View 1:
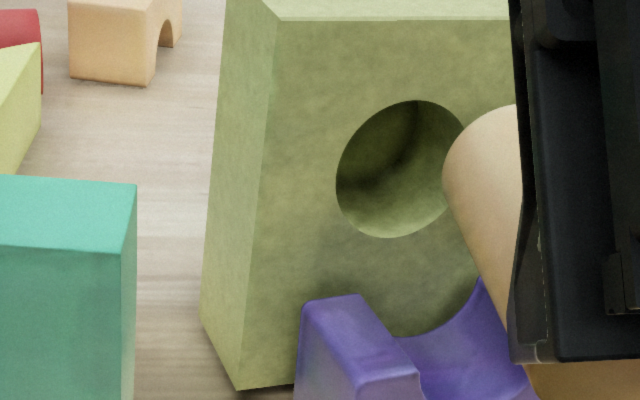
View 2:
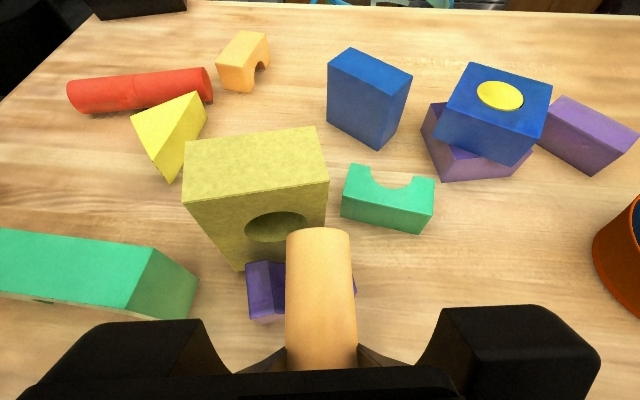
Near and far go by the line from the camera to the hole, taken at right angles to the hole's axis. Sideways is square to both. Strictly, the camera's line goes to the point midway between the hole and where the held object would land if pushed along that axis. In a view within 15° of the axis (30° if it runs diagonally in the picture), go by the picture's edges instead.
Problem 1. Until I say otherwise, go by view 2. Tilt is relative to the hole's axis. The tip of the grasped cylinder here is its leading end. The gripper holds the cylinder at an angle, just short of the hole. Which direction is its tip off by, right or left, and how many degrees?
Right, 10.3 degrees
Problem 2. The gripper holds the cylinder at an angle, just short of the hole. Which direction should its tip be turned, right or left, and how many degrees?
Left, 10.3 degrees
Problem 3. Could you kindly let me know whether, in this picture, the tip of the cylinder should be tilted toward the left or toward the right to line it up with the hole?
The tip should be tilted toward the left.
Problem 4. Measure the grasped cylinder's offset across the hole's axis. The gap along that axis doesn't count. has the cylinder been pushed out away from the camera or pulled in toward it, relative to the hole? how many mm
pulled in toward the camera, 6 mm
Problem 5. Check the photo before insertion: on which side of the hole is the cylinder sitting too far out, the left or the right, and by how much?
The right, 24 mm
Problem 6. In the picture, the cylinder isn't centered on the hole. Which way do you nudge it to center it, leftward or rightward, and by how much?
Leftward, 24 mm
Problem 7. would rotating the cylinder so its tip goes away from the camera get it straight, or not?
yes
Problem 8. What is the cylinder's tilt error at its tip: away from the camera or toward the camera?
The tip is off by 7.3° toward the camera.
